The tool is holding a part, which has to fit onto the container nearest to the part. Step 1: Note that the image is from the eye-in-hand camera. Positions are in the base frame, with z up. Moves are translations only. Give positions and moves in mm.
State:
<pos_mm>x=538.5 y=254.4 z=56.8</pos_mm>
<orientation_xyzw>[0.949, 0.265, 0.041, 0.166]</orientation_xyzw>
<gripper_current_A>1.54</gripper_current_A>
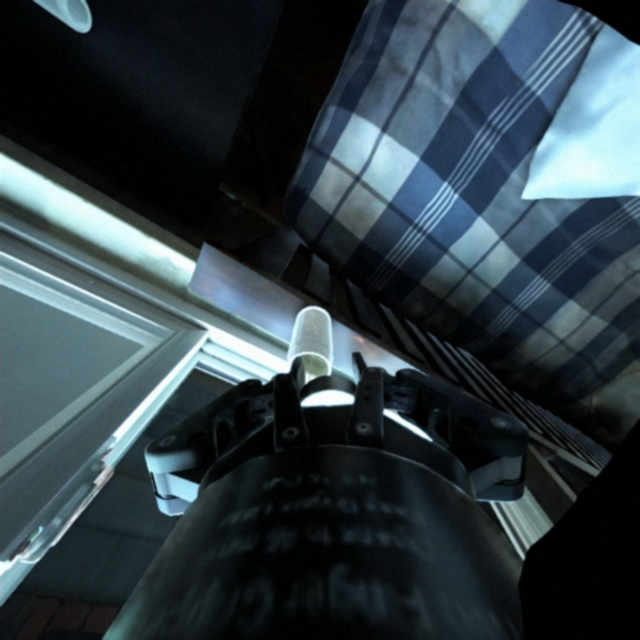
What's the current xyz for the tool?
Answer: x=538.5 y=254.4 z=56.8

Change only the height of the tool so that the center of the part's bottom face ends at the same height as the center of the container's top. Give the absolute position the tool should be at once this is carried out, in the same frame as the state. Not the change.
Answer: x=538.5 y=254.4 z=21.9
